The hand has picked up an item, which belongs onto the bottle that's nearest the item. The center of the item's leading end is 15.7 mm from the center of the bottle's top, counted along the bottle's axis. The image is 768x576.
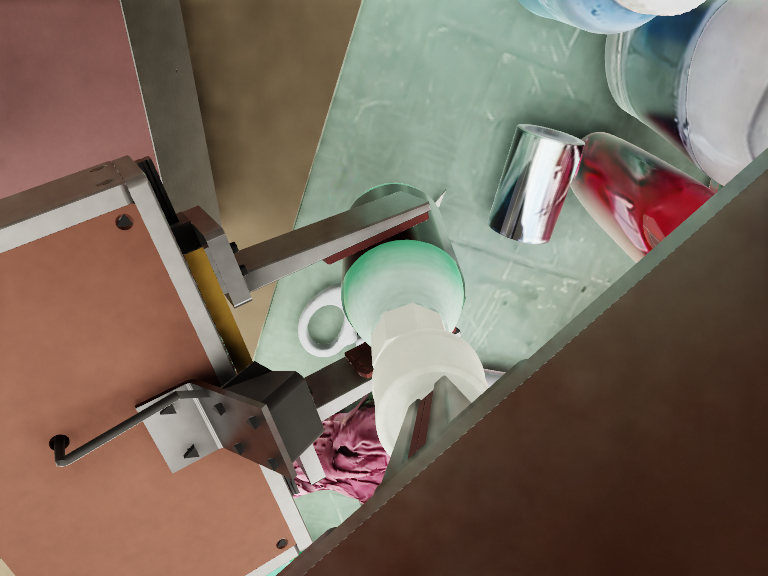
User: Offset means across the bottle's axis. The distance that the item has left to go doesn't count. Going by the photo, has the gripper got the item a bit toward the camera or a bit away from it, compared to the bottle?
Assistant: A bit toward the camera, 5.7 mm.
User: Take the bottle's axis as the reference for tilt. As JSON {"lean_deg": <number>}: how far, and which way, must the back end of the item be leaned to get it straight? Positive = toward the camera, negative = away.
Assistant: {"lean_deg": -13}
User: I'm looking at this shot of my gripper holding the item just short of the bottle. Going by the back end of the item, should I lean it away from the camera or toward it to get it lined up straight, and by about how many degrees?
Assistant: Away from the camera, 13°
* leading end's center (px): (427, 379)
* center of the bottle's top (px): (414, 366)
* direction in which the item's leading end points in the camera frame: [-0.02, -0.24, 0.97]
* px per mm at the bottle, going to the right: 3.2
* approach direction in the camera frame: [-0.04, -0.46, 0.89]
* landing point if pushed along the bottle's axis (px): (421, 349)
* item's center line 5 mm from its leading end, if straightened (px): (429, 390)
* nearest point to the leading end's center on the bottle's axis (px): (419, 397)
